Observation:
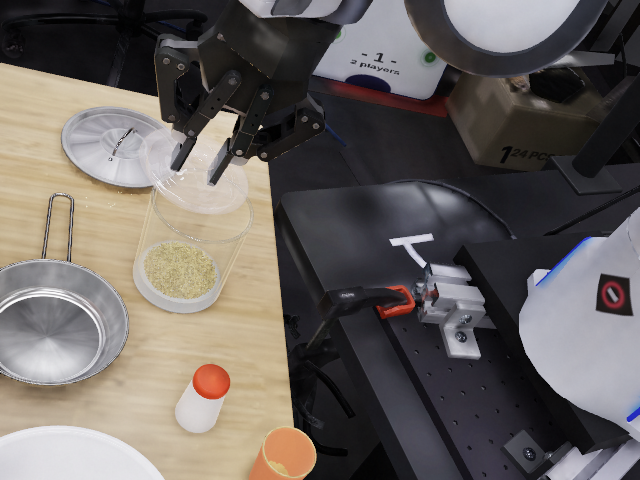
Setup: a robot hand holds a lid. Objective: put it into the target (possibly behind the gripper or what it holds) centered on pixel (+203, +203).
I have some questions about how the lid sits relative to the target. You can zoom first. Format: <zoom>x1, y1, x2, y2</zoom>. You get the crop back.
<zoom>60, 90, 270, 300</zoom>
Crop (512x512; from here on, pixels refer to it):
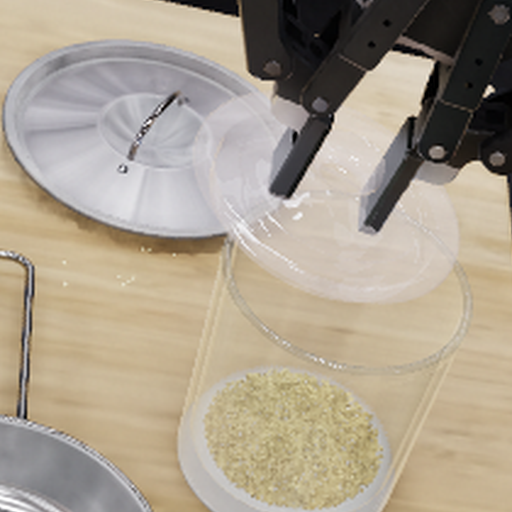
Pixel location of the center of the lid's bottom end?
(317, 218)
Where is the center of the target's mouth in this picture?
(350, 277)
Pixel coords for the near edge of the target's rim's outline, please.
(324, 358)
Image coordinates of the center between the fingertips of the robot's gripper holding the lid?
(325, 197)
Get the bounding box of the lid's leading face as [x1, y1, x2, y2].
[208, 136, 420, 304]
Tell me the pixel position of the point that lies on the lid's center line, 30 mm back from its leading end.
(353, 154)
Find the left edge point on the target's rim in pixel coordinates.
(234, 238)
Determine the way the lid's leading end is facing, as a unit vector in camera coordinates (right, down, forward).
[-0.49, 0.63, 0.60]
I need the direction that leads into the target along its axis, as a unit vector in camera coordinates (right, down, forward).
[-0.34, 0.67, 0.66]
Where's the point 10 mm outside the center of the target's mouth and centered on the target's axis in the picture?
(358, 256)
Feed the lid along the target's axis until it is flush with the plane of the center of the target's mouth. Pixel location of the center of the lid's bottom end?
(304, 256)
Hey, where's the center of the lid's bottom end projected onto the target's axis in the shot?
(363, 240)
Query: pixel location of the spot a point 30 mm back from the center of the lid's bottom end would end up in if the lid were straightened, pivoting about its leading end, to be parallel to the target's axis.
(339, 151)
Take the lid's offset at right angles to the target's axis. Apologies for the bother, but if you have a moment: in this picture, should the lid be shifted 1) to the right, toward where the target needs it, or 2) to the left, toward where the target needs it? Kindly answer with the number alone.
1
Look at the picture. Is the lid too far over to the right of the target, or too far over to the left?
left
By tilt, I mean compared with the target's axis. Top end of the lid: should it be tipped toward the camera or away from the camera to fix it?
toward
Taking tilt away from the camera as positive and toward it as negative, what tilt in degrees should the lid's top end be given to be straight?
-2°
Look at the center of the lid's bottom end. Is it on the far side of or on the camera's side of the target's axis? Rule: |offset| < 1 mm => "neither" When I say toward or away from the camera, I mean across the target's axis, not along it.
Far side
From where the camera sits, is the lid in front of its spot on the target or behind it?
behind
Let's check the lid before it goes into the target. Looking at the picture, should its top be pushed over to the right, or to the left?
Left
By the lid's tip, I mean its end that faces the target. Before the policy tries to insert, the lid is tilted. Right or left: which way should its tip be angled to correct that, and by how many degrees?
Right, 9 degrees
